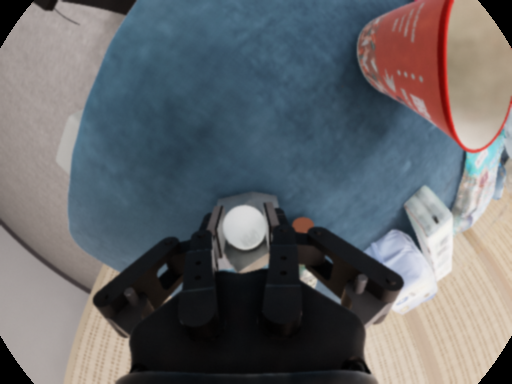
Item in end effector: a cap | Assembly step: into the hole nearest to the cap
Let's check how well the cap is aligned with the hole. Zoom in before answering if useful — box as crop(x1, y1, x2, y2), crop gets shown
crop(200, 190, 300, 290)
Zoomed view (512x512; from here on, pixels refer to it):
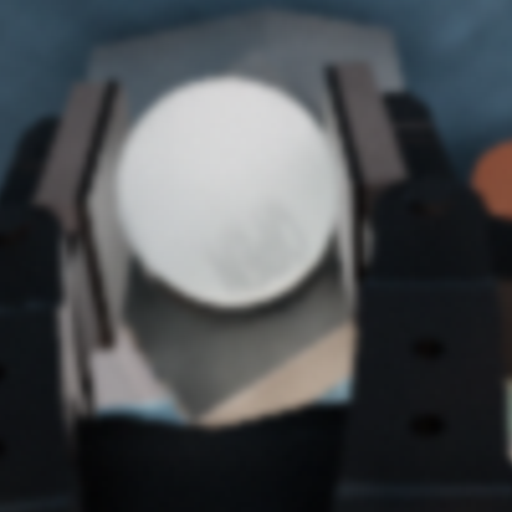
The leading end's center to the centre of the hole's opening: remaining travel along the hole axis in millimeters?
7.4 mm
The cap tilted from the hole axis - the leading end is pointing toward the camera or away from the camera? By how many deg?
Away, 24°
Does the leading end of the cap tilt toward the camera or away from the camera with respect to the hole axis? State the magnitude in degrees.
Away, 24°
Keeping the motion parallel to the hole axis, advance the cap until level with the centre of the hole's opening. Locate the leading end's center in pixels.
[239, 227]
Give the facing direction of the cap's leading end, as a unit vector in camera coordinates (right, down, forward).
[0.01, 0.32, 0.95]
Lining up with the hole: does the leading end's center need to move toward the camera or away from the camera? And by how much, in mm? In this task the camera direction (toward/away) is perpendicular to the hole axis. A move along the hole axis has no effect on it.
Toward, 0.2 mm
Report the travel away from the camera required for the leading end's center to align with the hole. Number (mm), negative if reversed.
-0.2
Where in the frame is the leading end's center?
[232, 202]
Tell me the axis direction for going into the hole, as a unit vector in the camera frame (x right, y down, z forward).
[0.10, 0.67, 0.74]
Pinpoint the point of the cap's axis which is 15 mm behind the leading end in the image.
[225, 186]
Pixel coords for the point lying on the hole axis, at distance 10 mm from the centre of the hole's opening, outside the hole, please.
[229, 195]
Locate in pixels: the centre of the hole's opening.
[238, 229]
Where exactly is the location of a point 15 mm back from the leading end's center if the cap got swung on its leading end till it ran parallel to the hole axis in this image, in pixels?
[217, 145]
